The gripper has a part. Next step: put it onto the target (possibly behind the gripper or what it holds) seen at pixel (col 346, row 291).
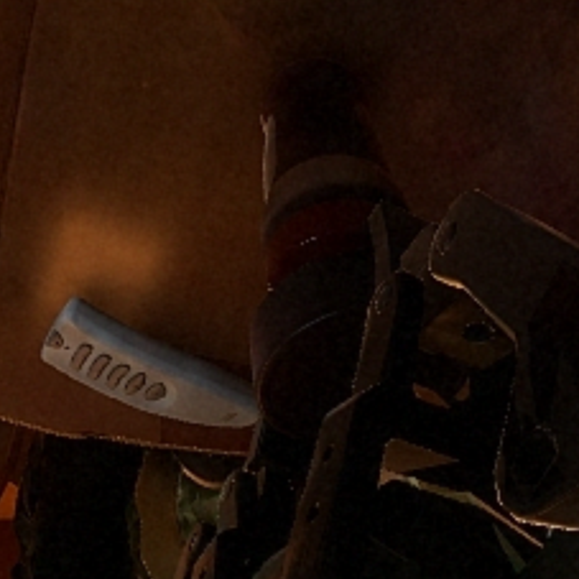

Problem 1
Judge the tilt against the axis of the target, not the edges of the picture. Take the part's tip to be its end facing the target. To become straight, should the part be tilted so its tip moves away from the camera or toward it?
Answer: It should be tilted so its tip moves toward the camera.

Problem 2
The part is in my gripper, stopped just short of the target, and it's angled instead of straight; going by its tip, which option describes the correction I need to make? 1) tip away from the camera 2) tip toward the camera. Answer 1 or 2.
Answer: 2

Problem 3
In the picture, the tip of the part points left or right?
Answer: left

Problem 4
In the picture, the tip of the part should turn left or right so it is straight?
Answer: right

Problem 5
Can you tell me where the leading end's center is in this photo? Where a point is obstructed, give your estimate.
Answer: (352, 328)

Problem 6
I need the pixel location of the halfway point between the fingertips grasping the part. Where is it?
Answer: (352, 303)

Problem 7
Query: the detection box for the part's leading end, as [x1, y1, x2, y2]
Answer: [248, 247, 450, 392]

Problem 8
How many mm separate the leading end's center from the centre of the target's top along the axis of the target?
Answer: 13.2 mm

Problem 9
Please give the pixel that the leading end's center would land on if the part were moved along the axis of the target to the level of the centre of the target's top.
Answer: (346, 291)

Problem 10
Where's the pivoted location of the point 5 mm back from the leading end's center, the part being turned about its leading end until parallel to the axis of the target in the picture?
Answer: (355, 343)
